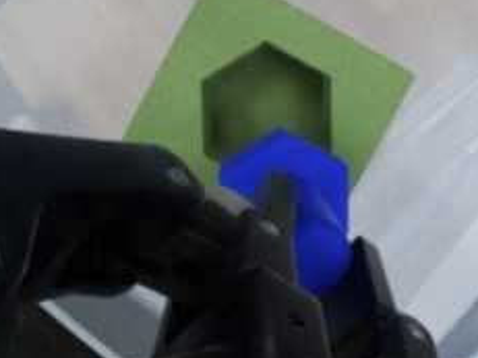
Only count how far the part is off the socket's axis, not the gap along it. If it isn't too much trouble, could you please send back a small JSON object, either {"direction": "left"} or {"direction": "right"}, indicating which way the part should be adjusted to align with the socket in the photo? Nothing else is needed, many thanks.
{"direction": "left"}
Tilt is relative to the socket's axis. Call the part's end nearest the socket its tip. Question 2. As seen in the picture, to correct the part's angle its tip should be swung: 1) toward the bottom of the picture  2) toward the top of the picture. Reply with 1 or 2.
1
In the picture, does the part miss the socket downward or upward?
It misses downward in the picture.
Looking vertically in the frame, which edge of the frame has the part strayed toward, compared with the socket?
The bottom edge
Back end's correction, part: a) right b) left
b
